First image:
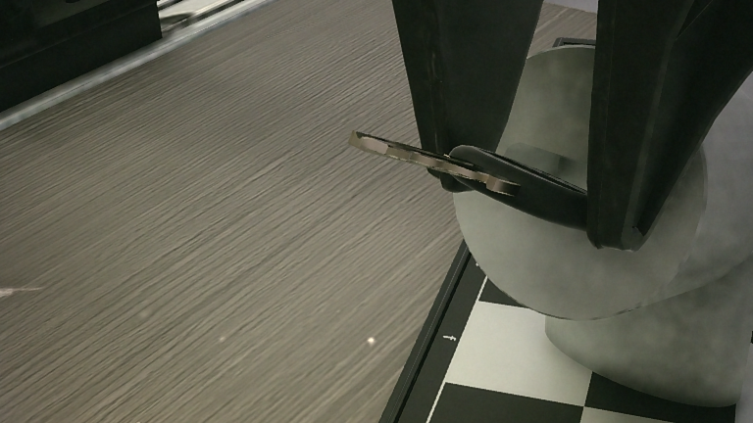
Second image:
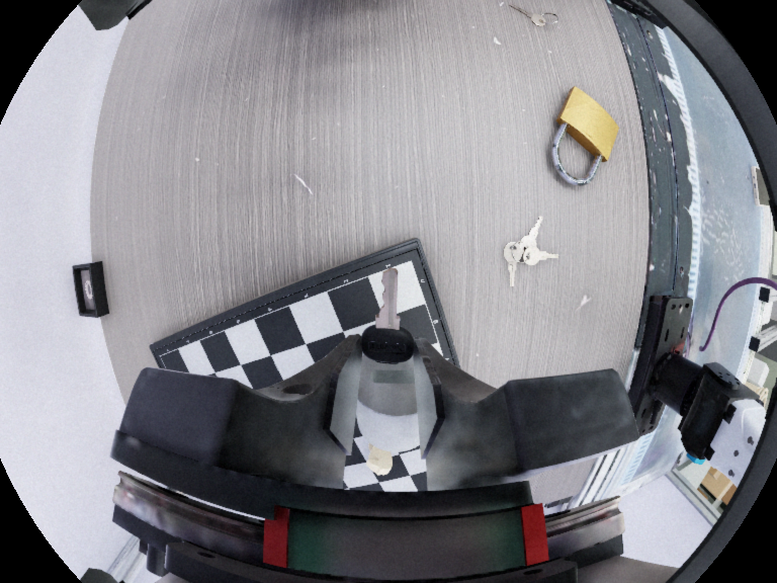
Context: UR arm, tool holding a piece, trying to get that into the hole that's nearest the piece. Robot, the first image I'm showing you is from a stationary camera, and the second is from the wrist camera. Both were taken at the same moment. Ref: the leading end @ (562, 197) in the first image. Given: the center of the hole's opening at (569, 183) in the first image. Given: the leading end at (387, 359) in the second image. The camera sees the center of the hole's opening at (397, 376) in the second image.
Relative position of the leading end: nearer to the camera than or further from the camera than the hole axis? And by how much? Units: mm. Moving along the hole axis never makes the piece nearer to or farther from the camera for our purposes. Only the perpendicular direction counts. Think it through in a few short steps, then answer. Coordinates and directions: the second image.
The second image: leading end at (387, 359), hole at (397, 376)
The first image: leading end at (562, 197), hole at (569, 183)
Let g be the gap along the axis, d the offset away from the second image's camera, and s the offset to the right in the second image
s ≈ -5.8 mm
In the second image it looks 8.9 mm out along the axis: 0.61 g + 0.79 d + 0.02 s = 8.9
In the first image it looks 2.4 mm across the axis (down is positive): 0.93 d - 0.37 s = 2.4
Solving: g = 14.4 mm, d = 0.3 mm
Final answer: 0.3 mm further
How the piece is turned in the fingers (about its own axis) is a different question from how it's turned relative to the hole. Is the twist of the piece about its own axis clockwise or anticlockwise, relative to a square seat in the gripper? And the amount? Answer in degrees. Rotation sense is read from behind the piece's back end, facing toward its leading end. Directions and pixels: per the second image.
5° clockwise
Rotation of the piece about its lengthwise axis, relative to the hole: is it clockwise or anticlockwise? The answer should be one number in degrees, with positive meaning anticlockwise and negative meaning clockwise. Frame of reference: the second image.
-5
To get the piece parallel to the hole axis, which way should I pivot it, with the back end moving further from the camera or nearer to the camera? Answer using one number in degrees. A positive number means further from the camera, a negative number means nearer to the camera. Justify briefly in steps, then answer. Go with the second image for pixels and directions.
If it were straight, the piece would be seen about 41° from end-on
It's seen about 32° from end-on
Its back end leans 41 - 32 = 9° nearer to the camera, so its leading end points further from the camera
Final answer: +9
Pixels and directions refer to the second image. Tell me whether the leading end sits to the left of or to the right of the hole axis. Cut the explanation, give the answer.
left
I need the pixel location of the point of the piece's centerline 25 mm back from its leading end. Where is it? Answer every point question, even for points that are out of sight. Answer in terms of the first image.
(500, 180)
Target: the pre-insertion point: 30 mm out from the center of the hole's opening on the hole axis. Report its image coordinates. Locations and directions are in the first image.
(493, 189)
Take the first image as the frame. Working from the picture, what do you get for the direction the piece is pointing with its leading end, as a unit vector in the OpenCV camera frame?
[0.55, 0.10, 0.83]
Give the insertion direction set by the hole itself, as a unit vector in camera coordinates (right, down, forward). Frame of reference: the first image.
[0.58, -0.06, 0.81]
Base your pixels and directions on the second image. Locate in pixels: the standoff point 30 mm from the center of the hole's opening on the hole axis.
(398, 340)
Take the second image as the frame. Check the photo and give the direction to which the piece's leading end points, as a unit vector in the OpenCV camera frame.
[-0.01, 0.71, 0.70]
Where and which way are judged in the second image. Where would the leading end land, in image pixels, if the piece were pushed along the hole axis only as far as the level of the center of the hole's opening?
(387, 376)
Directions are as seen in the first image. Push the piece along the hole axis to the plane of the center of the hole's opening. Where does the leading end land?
(595, 194)
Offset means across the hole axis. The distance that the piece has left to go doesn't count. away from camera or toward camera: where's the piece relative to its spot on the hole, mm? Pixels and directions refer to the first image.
toward camera, 5.2 mm
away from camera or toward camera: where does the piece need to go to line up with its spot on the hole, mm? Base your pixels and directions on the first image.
away from camera, 5.2 mm
